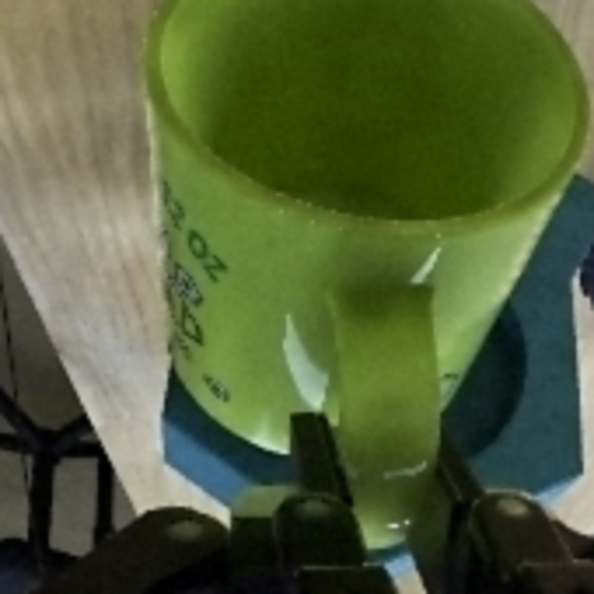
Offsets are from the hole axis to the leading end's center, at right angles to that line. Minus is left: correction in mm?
20 mm

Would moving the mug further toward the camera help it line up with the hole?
No

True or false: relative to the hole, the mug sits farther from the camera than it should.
False
